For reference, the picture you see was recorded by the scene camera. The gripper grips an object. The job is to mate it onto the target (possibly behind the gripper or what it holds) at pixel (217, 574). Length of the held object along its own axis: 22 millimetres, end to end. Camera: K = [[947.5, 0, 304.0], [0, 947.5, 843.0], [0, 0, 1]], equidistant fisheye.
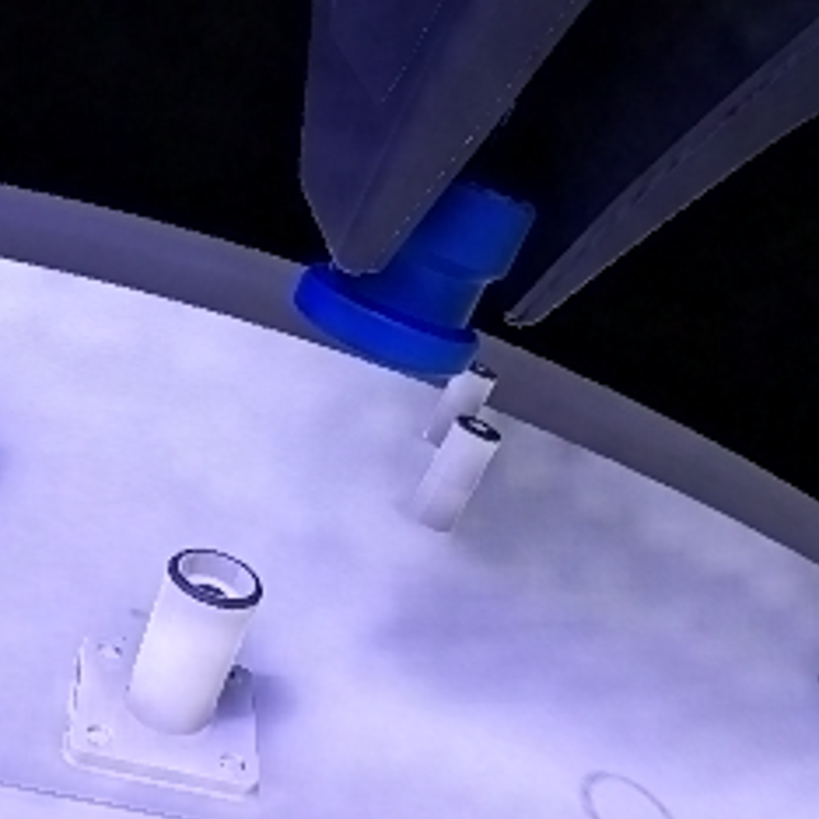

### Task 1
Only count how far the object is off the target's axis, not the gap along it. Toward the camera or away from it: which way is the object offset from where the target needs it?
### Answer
Away
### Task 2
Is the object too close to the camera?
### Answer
No.
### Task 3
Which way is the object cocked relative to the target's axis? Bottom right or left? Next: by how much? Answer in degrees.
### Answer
0°
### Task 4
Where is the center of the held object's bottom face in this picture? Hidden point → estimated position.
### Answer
(378, 335)
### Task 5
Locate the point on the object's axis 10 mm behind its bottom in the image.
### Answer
(431, 225)
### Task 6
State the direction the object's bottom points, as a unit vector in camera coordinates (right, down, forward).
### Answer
[-0.36, 0.62, 0.69]
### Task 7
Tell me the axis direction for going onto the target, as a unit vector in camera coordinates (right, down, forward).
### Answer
[-0.36, 0.64, 0.68]
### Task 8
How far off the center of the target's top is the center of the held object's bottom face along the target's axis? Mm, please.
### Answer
23.1 mm
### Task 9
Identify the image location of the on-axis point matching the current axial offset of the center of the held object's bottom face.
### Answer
(318, 327)
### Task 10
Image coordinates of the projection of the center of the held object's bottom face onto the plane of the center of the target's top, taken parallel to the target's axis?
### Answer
(275, 566)
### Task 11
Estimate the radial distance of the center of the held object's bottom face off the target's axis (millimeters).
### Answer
6.8
